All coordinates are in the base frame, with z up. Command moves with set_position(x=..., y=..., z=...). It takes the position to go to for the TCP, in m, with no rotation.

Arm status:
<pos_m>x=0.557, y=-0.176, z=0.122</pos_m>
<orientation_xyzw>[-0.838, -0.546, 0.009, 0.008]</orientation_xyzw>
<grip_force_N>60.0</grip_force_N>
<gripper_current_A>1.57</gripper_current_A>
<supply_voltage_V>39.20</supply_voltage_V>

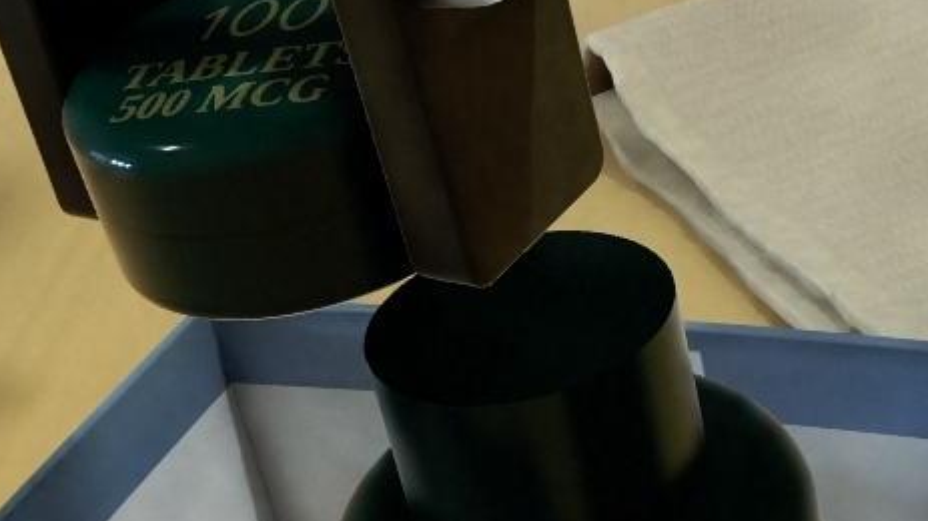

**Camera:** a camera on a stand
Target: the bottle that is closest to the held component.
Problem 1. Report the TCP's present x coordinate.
0.557
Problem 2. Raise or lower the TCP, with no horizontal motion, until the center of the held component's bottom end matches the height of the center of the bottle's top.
set_position(x=0.557, y=-0.176, z=0.106)
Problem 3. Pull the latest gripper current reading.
1.57 A
